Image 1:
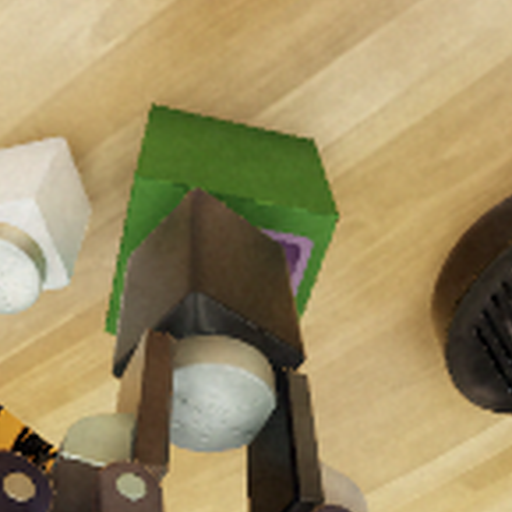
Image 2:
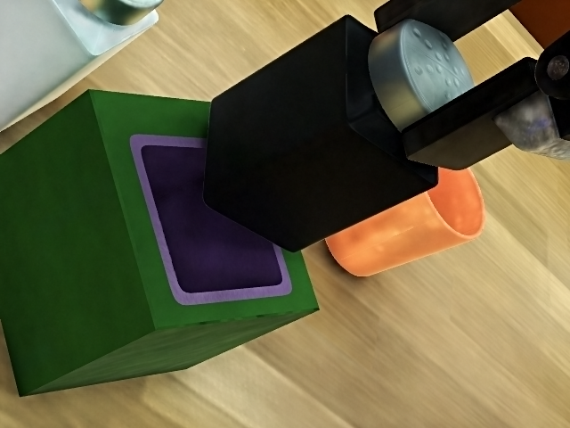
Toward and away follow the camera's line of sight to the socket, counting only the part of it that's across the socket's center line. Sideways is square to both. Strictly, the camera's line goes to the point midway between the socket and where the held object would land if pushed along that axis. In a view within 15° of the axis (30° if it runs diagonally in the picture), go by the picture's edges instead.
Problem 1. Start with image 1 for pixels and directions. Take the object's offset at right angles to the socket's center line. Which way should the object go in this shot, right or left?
It should go right.

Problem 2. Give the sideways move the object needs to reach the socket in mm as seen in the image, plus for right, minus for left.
+6 mm

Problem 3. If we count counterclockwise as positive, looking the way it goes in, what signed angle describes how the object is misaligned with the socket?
-26°

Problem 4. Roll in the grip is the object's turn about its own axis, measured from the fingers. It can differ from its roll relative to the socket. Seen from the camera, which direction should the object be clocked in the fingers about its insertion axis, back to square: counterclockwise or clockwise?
counterclockwise

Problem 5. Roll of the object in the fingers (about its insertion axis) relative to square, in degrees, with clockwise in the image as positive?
17°

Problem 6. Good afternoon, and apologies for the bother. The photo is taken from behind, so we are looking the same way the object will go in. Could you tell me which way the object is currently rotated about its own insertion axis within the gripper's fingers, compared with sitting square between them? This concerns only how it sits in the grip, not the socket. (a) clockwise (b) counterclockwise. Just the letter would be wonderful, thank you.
a

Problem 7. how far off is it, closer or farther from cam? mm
closer, 15 mm

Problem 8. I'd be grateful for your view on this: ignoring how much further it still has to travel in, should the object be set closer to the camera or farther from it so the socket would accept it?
farther
